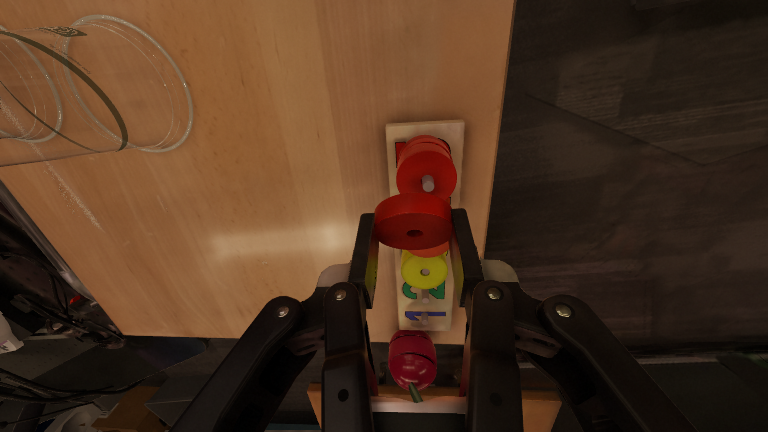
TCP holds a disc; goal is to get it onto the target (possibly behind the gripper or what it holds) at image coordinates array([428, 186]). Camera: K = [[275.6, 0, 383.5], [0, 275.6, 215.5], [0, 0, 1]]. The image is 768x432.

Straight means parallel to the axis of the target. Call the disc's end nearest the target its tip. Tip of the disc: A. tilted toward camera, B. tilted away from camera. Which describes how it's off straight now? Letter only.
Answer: A
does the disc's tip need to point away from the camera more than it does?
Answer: yes
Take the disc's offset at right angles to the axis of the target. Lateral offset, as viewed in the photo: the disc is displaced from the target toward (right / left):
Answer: Left
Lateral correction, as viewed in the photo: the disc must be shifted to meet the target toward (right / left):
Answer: Right
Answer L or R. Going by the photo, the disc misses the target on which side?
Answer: L
